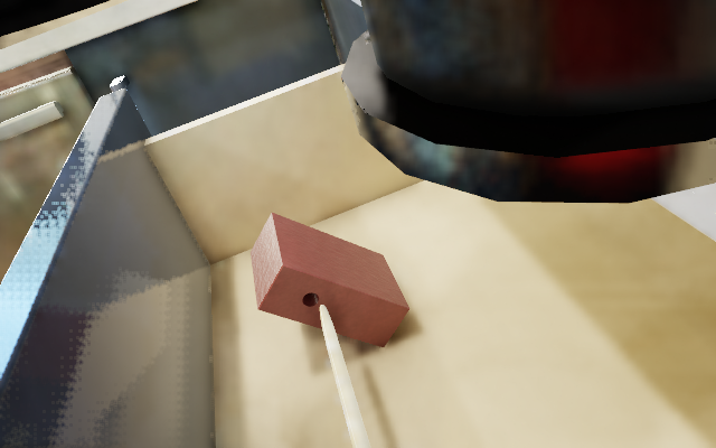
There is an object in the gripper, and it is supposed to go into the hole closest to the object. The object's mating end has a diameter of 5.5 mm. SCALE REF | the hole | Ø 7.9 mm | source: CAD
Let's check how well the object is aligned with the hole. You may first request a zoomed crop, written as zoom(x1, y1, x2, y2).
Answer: zoom(270, 260, 390, 380)
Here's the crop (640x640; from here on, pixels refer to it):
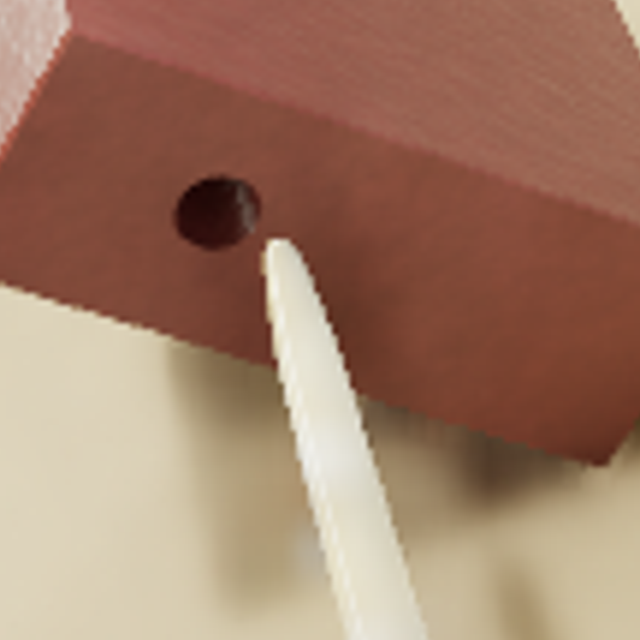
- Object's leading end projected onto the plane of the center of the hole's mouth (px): (269, 216)
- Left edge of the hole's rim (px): (174, 225)
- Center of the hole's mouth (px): (217, 212)
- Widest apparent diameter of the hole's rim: 90 px
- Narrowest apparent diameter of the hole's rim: 71 px

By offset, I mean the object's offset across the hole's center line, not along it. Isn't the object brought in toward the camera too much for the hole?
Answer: No
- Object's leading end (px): (278, 246)
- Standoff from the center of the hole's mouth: 4.5 mm
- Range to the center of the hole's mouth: 27.7 cm
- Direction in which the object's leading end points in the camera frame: [-0.22, -0.48, 0.85]
